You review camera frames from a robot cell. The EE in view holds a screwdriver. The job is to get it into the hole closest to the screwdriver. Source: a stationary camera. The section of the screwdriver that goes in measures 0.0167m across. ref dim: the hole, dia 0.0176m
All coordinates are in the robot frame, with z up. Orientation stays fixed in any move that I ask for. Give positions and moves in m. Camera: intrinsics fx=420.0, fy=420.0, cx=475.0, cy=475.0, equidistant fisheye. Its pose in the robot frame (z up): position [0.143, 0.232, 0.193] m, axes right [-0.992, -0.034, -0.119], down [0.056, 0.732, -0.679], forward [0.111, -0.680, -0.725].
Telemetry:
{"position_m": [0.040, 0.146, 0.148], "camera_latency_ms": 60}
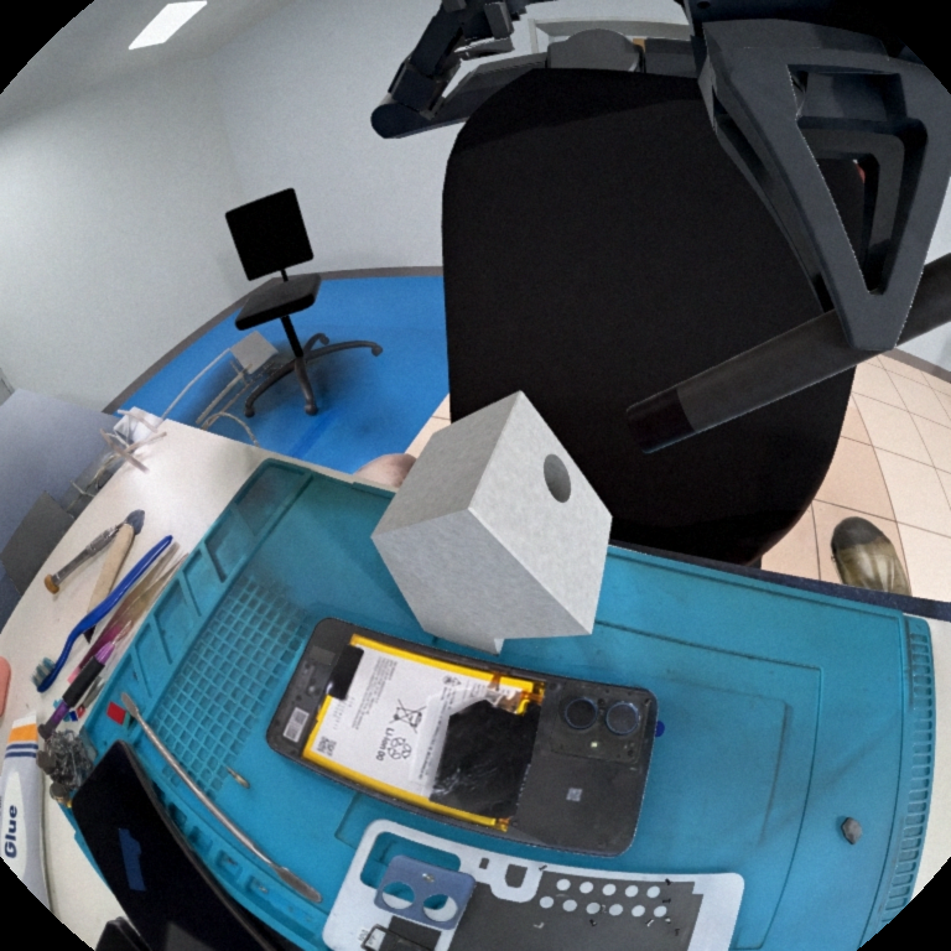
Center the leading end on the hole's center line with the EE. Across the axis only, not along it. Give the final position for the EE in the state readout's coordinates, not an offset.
[0.043, 0.157, 0.148]
